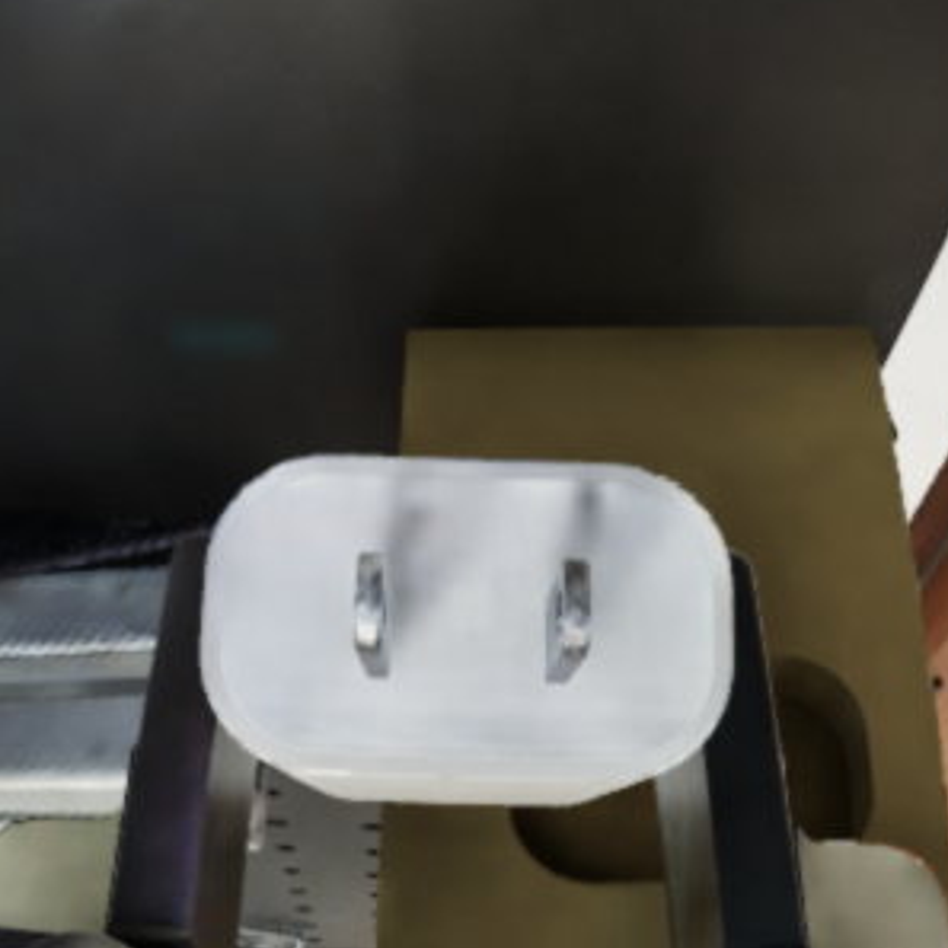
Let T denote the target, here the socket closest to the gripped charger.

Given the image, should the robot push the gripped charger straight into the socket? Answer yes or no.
No. Tilt the gripped charger's rear end 6° left and 16° away from the camera, pivoting on its leading end. Shift the gripped charger 26 mm right. Then guide it straight in.
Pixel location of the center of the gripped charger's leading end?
(459, 692)
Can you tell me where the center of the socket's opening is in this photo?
(692, 766)
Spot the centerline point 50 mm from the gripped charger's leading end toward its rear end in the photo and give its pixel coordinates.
(469, 607)
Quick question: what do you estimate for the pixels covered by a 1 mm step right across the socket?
8.5
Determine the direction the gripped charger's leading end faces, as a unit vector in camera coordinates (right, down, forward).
[-0.03, 0.30, 0.95]
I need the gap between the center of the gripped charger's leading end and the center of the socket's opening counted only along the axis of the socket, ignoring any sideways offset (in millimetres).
17 mm
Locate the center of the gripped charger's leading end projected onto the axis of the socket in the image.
(708, 713)
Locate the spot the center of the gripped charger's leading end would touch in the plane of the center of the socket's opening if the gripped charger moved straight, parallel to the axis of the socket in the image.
(466, 747)
